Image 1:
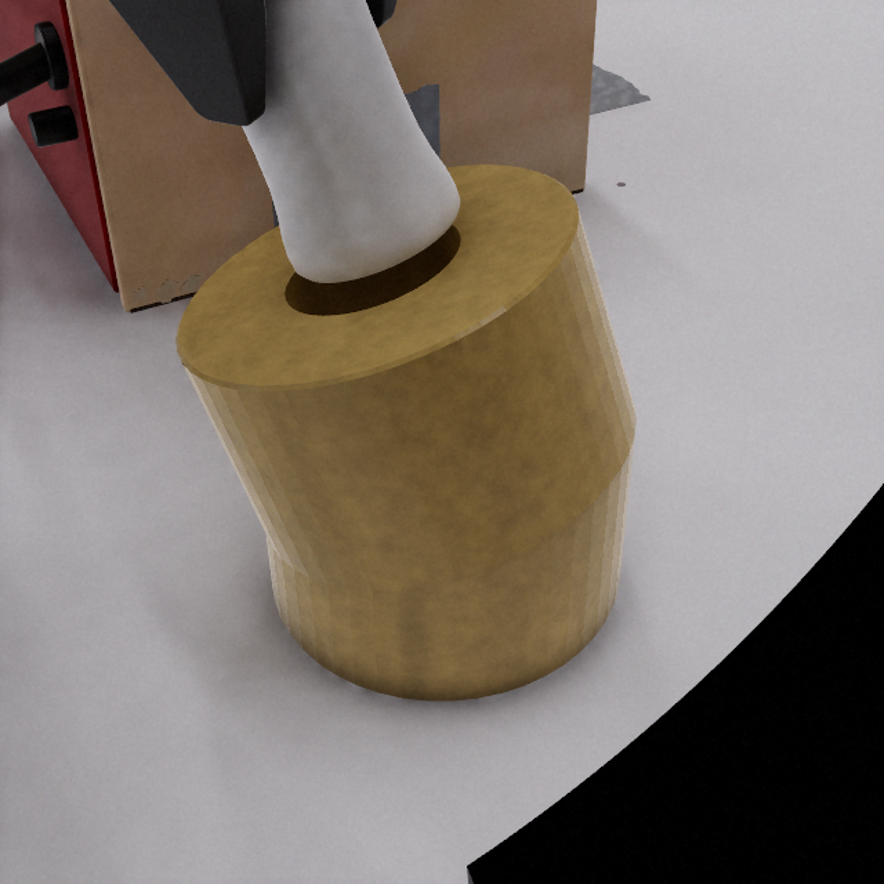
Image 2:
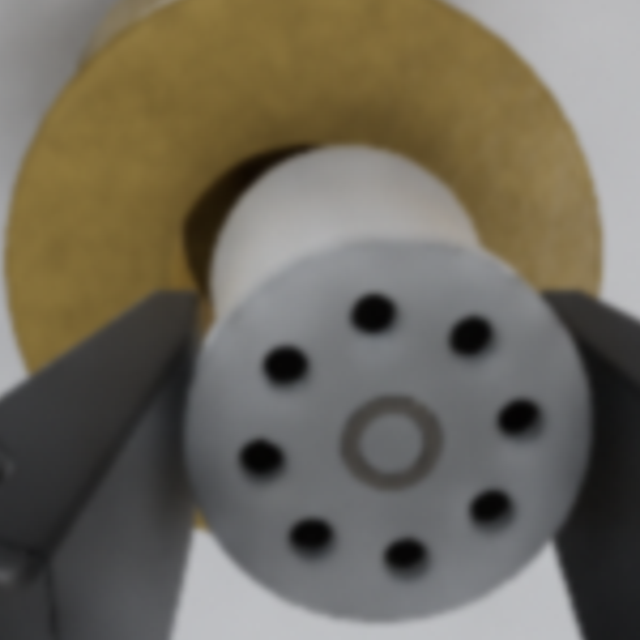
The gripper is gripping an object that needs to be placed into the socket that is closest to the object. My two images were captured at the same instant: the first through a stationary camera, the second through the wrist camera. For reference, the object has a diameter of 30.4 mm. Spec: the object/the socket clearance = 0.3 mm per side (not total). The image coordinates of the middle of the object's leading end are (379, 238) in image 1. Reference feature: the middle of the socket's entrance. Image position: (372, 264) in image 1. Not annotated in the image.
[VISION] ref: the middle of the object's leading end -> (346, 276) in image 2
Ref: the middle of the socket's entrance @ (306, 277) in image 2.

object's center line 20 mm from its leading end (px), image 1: (332, 131)
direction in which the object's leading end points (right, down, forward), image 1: [0.36, 0.79, 0.50]
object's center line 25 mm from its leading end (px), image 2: (361, 333)
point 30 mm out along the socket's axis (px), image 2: (318, 365)
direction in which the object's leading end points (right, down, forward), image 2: [0.03, -0.09, 1.00]
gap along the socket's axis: 2.4 mm
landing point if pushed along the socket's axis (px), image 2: (344, 270)
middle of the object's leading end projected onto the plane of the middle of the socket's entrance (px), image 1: (383, 250)

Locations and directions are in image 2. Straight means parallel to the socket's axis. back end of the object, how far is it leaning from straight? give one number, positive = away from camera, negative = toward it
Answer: -3°

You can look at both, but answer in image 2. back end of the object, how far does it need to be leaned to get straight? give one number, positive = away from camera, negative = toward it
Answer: +3°

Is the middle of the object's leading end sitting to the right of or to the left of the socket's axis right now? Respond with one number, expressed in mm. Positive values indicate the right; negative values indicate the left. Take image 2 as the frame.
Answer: 4.5
